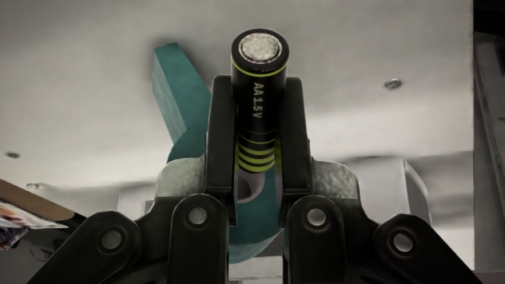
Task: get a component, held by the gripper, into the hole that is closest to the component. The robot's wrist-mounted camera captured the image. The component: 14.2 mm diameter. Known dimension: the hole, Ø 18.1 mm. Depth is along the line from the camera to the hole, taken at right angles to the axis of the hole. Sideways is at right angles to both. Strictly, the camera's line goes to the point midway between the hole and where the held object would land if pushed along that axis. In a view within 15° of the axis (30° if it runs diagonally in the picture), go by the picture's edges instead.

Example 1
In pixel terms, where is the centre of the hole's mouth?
(236, 175)

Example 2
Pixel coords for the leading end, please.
(254, 158)

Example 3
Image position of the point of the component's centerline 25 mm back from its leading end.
(257, 111)

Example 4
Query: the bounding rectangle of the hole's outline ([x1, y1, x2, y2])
[211, 152, 261, 199]

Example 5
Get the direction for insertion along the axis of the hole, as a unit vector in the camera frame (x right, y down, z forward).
[-0.20, 0.43, 0.88]

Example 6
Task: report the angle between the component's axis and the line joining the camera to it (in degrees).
32

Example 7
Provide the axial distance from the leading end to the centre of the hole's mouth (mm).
16.8

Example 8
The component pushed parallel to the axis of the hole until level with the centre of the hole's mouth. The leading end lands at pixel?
(244, 177)

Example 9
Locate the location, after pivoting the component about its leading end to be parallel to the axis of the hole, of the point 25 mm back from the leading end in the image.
(273, 122)

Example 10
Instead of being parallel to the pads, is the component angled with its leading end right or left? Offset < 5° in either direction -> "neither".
neither

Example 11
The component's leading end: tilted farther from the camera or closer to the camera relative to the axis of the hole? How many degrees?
3° closer

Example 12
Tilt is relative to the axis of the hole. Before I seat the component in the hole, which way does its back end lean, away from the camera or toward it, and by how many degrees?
Away from the camera, by 3 degrees.

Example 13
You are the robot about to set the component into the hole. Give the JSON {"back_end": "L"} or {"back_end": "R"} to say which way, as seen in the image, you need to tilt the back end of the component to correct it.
{"back_end": "R"}

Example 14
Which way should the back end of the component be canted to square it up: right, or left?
It should be canted right.
